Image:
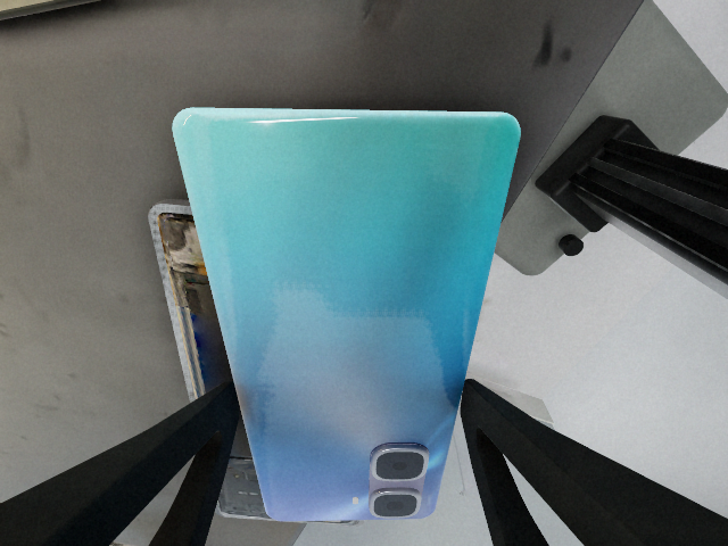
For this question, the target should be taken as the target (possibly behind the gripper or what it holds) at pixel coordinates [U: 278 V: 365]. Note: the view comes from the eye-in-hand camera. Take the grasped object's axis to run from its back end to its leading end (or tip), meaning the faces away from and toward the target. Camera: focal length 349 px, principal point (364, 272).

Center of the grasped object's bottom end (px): (350, 387)
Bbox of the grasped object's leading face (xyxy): [166, 107, 525, 517]
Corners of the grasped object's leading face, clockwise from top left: (166, 107), (525, 112), (433, 514), (267, 517)
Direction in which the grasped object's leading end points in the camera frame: [-0.02, -0.51, 0.86]
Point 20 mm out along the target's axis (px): (261, 416)
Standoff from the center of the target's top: 7 mm
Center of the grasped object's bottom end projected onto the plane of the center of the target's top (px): (351, 370)
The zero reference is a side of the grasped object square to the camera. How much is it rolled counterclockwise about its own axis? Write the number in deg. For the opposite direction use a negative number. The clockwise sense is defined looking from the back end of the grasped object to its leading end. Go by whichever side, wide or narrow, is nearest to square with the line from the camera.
1
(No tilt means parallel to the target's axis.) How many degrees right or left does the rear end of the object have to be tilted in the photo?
3° left.
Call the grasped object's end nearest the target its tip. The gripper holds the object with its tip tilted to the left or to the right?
The tip is tilted to the left.
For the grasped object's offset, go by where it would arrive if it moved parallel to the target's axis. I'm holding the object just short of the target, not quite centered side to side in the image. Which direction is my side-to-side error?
Rightward.
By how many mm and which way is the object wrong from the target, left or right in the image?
24 mm right
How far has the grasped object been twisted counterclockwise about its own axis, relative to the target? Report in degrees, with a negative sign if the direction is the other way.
5
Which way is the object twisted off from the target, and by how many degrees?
Counterclockwise, 5°
